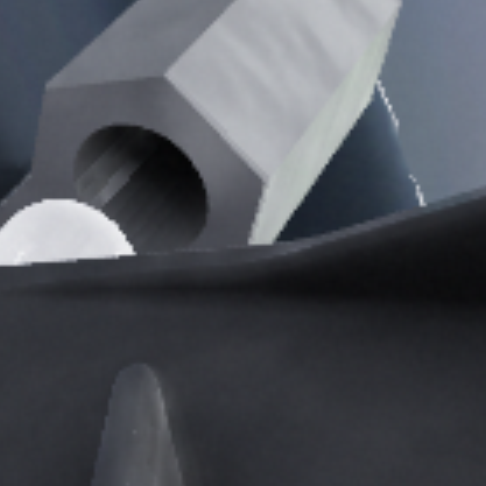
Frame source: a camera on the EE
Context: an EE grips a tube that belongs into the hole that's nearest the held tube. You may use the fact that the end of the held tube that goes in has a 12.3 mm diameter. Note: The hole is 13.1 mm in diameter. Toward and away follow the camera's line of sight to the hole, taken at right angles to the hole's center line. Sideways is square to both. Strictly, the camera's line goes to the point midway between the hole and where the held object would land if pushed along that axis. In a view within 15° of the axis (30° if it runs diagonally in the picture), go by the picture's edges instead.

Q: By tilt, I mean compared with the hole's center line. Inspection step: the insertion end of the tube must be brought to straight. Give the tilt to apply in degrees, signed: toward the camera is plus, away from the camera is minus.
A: -15°

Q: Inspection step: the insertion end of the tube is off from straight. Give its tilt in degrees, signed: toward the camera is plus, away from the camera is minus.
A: 15°

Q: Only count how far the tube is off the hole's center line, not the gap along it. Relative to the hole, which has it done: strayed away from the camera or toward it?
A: toward
